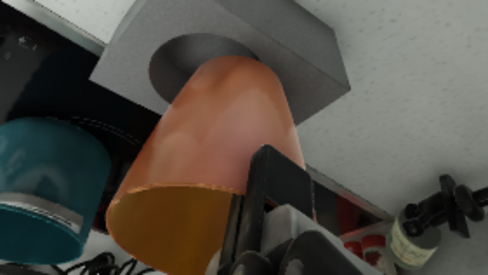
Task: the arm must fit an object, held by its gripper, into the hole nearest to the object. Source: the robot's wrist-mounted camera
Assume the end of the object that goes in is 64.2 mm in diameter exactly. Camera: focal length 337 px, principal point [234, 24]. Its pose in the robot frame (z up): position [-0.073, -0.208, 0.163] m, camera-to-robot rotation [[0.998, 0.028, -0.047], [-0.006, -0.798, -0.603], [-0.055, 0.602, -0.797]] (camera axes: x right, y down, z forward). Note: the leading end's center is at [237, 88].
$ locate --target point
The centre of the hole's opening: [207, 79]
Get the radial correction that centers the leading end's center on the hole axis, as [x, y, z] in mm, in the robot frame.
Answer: [-16.7, 4.3, 0.0]

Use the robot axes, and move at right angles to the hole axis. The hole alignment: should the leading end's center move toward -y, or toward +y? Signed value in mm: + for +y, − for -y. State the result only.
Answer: +4.3

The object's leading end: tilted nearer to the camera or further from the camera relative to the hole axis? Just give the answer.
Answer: Further

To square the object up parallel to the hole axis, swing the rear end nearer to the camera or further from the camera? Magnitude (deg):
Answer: 2 degrees further

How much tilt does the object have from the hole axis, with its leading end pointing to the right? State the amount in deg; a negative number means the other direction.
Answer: +5

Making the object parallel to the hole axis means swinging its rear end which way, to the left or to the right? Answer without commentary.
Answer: Right

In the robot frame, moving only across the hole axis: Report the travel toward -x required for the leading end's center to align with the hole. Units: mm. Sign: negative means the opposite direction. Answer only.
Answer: +16.7

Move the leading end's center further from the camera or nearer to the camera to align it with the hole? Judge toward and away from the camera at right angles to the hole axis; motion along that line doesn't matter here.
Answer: Nearer

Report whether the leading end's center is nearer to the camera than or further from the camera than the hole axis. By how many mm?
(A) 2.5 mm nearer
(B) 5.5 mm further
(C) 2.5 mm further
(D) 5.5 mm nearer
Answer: C

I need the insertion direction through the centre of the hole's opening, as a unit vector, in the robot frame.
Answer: [0.00, 0.00, -1.00]

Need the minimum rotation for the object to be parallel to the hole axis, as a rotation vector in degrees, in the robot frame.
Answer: [2, 4, 0]
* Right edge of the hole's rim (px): [265, 85]
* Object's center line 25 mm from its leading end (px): [230, 125]
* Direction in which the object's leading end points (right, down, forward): [0.13, -0.57, 0.81]
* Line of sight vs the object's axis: 46 degrees
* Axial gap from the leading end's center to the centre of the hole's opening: 2.5 mm
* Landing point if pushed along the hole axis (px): [237, 85]
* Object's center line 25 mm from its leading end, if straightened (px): [234, 127]
